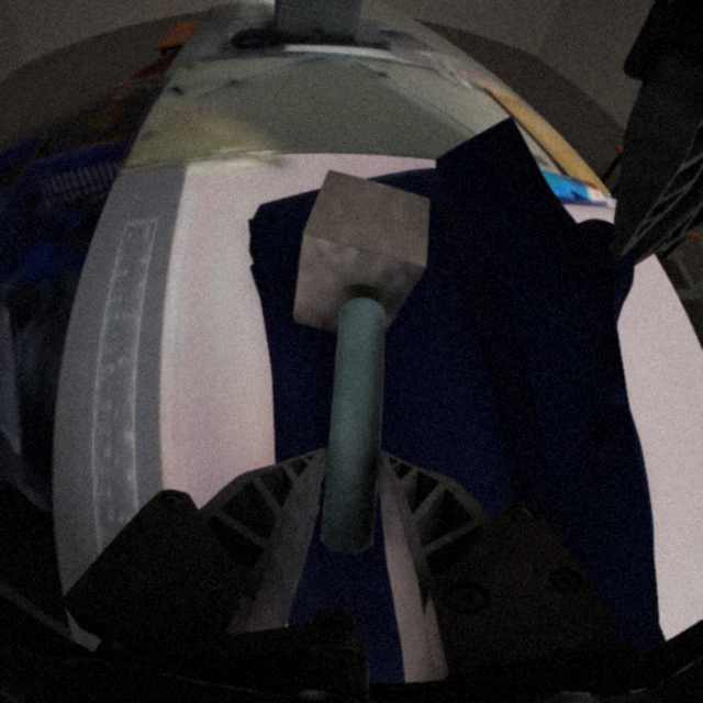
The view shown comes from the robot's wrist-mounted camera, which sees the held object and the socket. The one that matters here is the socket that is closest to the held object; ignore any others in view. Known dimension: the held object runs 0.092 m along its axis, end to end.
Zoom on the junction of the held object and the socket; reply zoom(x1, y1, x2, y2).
zoom(270, 250, 480, 460)
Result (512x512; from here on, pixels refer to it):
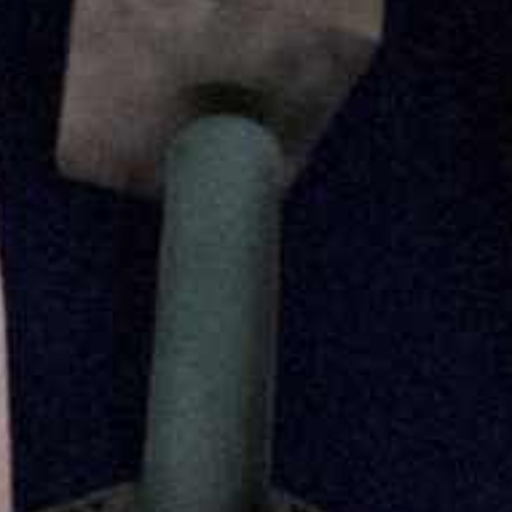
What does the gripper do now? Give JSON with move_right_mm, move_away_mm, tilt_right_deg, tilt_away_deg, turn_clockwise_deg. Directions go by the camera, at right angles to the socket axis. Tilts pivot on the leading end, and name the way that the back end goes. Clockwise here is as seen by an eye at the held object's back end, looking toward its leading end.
{"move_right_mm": -0.1, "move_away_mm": -2.2, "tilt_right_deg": -7, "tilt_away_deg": -6, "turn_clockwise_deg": 0}
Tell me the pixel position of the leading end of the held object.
(226, 131)
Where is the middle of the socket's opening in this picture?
(228, 117)
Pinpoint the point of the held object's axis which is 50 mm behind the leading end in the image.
(206, 442)
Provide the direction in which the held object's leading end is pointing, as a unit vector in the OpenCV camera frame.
[0.07, -0.94, 0.34]
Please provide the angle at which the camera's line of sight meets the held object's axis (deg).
62°
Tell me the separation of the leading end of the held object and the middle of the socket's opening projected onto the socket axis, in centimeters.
0.13 cm
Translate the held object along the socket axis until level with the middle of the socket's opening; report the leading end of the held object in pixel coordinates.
(227, 124)
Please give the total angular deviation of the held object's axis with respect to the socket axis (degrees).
9°
